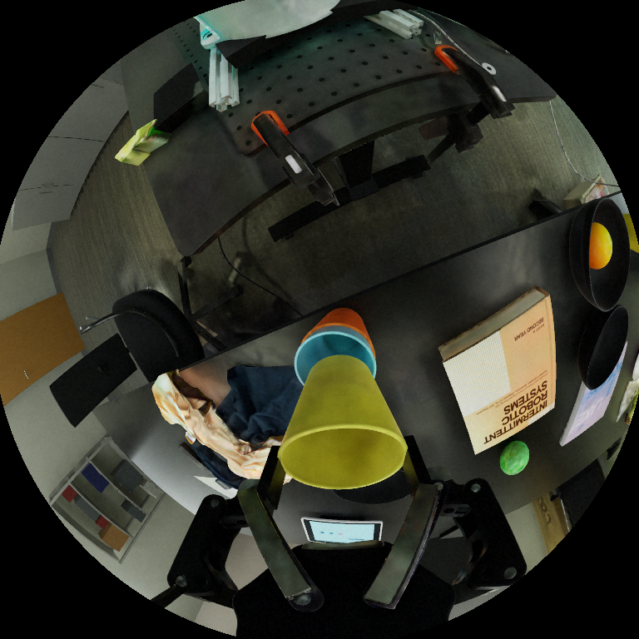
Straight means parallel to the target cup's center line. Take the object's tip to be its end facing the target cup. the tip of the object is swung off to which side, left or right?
left
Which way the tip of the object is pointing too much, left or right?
It points too much to the left.
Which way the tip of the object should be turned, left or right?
It should be turned to the right.
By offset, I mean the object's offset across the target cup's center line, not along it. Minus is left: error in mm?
6.7 mm
